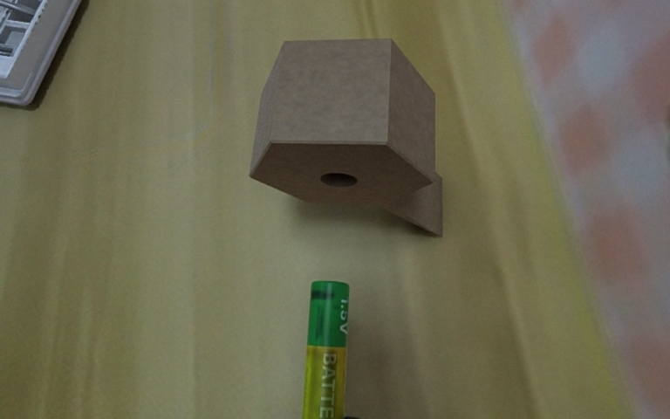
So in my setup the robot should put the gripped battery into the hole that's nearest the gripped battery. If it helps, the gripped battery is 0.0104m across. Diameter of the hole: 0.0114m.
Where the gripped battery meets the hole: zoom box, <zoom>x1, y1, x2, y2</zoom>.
<zoom>140, 49, 510, 419</zoom>
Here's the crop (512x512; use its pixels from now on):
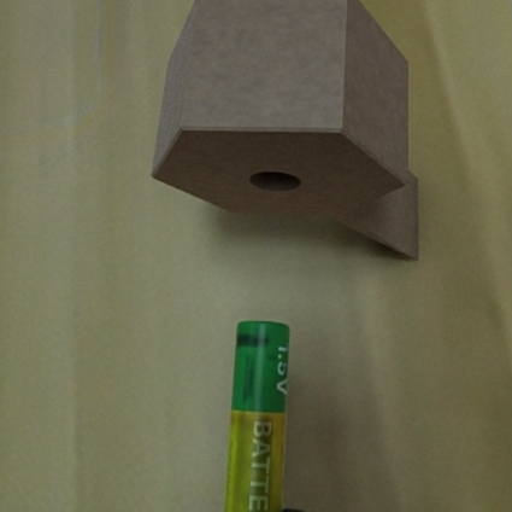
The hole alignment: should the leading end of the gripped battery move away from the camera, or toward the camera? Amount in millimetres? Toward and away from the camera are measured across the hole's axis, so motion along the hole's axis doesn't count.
2.9 mm away
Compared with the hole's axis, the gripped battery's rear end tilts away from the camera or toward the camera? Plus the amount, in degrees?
1 degree toward
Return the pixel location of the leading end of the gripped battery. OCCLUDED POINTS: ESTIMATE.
(263, 323)
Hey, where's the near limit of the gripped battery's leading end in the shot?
(263, 320)
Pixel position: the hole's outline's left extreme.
(248, 179)
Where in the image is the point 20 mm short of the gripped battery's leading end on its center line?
(257, 433)
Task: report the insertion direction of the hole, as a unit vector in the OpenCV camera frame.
[0.08, -0.96, 0.28]
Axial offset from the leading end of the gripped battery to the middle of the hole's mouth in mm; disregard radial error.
30.7 mm
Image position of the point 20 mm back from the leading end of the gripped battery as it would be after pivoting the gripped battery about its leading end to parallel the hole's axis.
(255, 433)
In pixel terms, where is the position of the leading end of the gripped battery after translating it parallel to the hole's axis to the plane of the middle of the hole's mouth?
(275, 176)
